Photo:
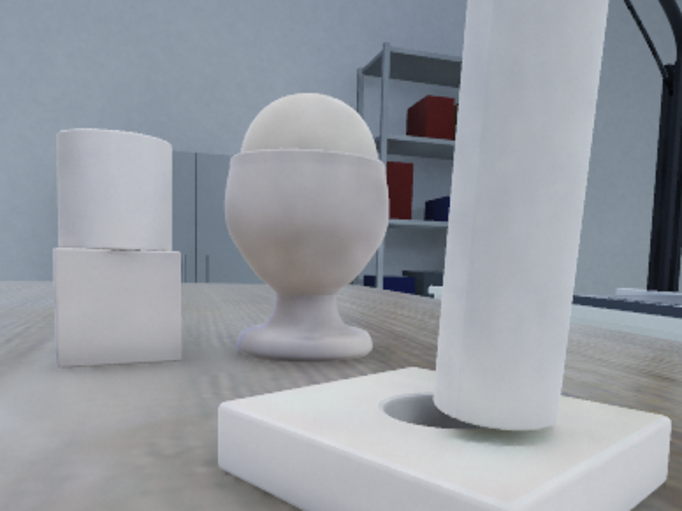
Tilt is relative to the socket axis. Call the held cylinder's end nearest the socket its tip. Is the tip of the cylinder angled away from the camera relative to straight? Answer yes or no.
yes
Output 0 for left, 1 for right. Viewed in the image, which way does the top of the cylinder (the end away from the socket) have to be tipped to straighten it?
0
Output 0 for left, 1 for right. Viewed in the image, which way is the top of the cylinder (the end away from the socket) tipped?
1
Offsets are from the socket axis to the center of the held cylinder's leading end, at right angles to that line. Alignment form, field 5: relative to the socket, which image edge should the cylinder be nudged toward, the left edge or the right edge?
Left edge
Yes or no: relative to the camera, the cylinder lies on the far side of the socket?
No
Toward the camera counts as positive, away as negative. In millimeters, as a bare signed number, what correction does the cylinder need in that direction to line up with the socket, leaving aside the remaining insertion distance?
-7
